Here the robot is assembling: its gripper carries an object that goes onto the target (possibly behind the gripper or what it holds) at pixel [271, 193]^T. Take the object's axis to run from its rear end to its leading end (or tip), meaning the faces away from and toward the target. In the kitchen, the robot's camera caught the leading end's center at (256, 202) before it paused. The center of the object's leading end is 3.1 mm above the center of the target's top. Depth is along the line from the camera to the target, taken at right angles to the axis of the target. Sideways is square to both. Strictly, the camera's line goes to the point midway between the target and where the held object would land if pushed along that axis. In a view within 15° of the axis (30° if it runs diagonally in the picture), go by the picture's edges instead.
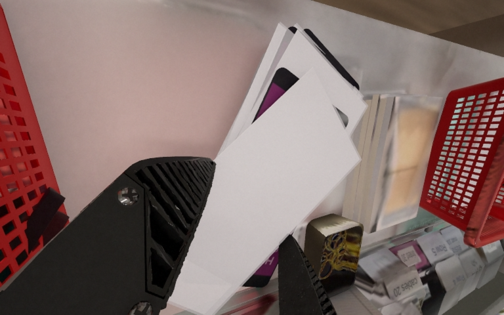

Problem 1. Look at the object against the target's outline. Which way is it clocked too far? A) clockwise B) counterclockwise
A
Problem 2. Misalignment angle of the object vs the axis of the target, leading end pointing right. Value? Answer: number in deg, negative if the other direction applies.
0.9
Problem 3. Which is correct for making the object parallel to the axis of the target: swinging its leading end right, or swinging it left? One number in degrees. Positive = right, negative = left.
-0.9
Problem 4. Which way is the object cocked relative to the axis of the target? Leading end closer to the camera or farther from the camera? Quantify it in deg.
0.7° closer
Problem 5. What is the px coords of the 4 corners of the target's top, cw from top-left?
(279, 62), (351, 118), (266, 288), (177, 283)
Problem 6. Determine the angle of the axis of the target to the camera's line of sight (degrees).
36.9
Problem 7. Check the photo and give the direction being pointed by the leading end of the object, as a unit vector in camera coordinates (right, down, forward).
[-0.34, -0.24, 0.91]
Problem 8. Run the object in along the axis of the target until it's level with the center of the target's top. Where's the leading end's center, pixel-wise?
(254, 200)
